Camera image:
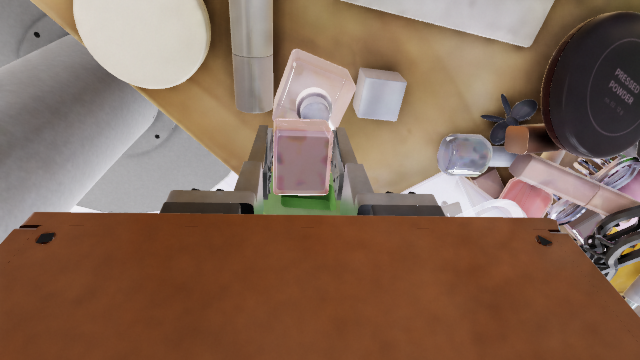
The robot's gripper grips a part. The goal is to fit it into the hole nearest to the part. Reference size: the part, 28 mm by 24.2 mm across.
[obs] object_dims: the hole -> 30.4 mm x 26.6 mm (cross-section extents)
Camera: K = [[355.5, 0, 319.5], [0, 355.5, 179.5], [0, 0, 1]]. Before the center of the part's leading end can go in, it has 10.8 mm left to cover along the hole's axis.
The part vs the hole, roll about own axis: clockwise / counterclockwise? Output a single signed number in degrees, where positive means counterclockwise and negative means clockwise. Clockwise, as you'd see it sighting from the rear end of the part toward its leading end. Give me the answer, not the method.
2
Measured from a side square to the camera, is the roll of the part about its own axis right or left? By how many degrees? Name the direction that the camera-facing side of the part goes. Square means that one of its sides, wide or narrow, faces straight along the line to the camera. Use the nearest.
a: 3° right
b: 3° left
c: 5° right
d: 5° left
c
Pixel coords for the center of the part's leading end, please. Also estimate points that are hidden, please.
(299, 185)
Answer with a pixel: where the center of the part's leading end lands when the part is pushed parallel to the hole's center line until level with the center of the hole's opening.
(297, 202)
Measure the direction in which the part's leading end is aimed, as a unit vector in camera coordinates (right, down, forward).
[-0.07, 0.91, 0.42]
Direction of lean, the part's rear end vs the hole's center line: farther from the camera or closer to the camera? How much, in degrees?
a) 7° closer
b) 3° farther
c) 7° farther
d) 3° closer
c
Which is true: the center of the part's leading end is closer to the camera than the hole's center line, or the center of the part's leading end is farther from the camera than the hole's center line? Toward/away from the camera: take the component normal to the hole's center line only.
Closer
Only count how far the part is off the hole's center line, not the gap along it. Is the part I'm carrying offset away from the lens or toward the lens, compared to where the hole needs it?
It's offset toward the lens.
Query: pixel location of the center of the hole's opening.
(308, 194)
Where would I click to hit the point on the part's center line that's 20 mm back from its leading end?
(301, 150)
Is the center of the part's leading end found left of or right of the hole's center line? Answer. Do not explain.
Left
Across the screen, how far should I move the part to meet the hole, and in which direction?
5.4 mm to the right
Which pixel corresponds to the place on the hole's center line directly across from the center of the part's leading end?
(310, 178)
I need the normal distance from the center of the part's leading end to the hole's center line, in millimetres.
10.0
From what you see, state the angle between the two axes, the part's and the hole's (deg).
8
